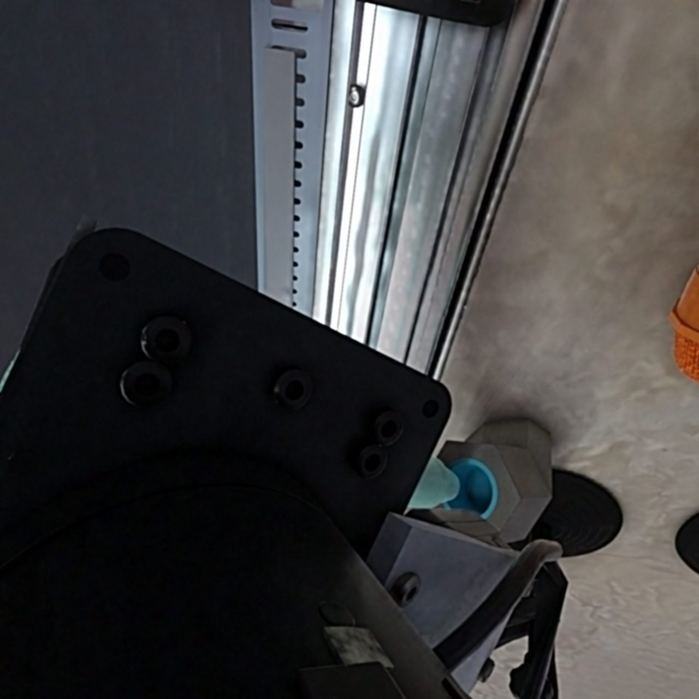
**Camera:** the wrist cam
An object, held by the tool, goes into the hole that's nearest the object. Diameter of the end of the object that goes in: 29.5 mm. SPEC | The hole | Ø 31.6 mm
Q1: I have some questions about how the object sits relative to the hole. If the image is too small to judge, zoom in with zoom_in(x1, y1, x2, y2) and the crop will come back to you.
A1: zoom_in(370, 420, 510, 560)
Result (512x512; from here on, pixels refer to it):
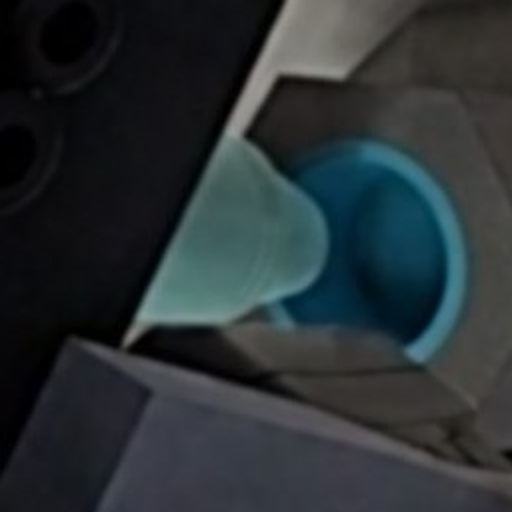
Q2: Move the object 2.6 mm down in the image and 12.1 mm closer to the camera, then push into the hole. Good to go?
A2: Not yet. Tilt the object's rear end 5° down in the image, pivoting on its leading end. Then make that move, and push it straight in.
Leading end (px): (284, 241)
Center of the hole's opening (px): (355, 257)
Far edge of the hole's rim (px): (268, 257)
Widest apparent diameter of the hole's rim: 205 px
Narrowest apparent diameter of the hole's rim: 176 px
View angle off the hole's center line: 27°
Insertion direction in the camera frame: [0.64, 0.21, 0.74]
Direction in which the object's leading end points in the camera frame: [0.62, 0.30, 0.73]
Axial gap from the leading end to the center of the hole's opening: 1.1 mm
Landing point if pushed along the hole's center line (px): (287, 241)
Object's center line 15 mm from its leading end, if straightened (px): (238, 241)
